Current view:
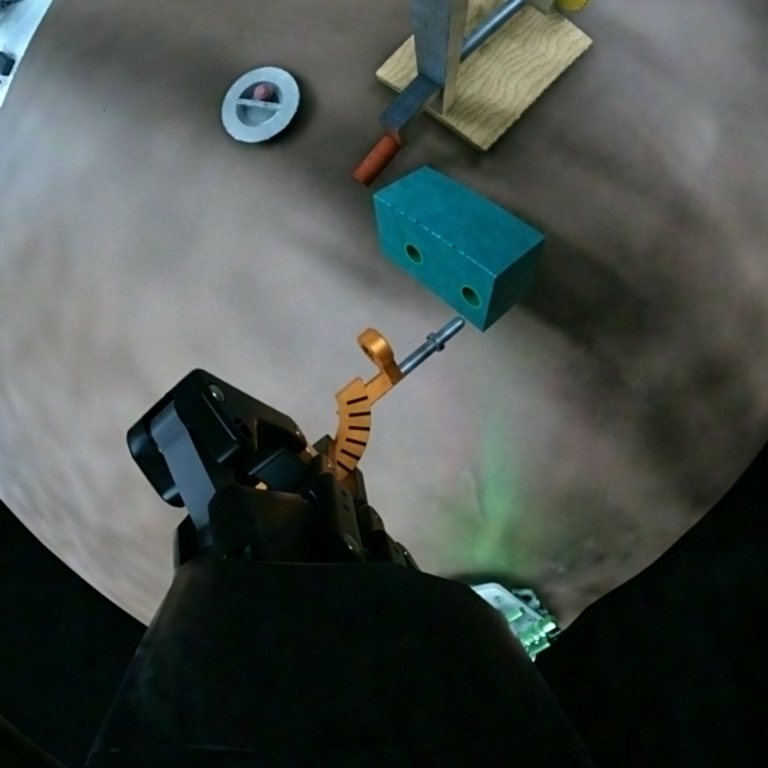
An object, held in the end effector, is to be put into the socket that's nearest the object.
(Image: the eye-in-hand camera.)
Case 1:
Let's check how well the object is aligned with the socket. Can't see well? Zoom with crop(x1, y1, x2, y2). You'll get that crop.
crop(380, 250, 510, 380)
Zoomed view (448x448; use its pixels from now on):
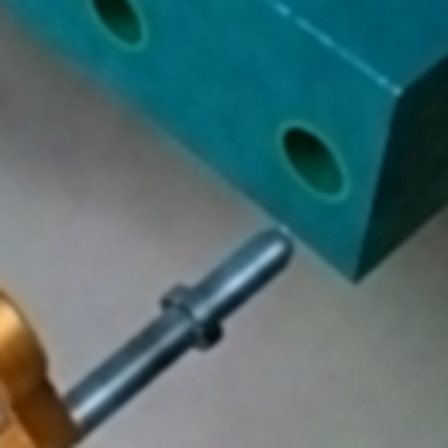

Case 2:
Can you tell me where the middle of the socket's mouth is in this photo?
(312, 161)

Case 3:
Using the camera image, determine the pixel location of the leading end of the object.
(284, 240)

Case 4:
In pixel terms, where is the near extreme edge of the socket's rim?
(328, 147)

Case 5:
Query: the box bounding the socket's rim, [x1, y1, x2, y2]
[283, 127, 343, 194]

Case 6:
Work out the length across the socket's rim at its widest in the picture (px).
80 px

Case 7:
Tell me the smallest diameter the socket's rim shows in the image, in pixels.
40 px

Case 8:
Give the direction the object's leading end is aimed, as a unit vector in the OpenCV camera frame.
[0.76, -0.64, 0.15]

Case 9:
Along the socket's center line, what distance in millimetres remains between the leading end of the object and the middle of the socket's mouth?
14.9 mm

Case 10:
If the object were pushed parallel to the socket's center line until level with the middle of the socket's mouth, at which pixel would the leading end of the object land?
(345, 188)

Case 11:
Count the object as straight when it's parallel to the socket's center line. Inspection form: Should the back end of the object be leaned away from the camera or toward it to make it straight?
The back end should be leaned 3.5° toward the camera.

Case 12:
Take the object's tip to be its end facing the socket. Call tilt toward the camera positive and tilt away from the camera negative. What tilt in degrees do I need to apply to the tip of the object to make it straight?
-3.5°

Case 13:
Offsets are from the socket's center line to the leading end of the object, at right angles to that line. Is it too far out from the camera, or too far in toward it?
Too far in toward the camera, 2.6 mm.

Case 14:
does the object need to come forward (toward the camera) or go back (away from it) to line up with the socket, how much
back, 2.6 mm
